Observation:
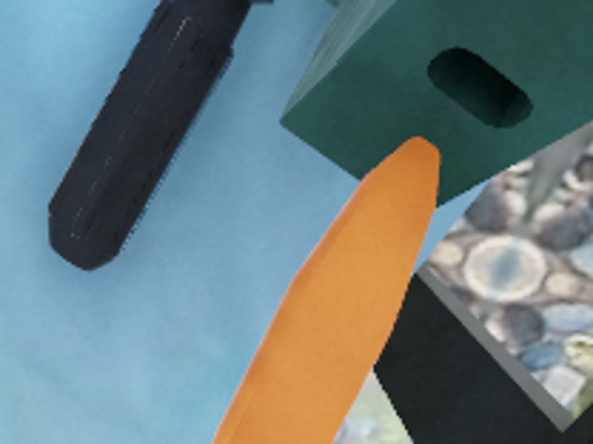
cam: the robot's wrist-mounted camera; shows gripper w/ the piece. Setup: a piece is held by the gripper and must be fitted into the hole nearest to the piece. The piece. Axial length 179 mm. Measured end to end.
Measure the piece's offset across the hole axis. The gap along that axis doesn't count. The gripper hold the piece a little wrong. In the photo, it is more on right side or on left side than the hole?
Left side
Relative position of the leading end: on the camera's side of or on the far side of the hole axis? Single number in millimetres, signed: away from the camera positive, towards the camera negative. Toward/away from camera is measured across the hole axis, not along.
7.0
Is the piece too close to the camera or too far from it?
Too far
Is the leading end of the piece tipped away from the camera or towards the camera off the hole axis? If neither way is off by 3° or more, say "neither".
neither
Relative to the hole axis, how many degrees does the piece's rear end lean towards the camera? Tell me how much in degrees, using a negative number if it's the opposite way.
2
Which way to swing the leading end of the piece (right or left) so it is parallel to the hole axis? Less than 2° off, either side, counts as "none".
none
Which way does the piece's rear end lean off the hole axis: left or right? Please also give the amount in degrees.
0°
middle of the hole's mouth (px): (479, 89)
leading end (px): (422, 150)
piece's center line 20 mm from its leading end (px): (363, 264)
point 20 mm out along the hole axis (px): (416, 210)
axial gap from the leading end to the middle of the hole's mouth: 7.5 mm
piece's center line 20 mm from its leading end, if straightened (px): (362, 265)
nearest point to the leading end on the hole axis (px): (456, 134)
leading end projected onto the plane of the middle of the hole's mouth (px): (444, 107)
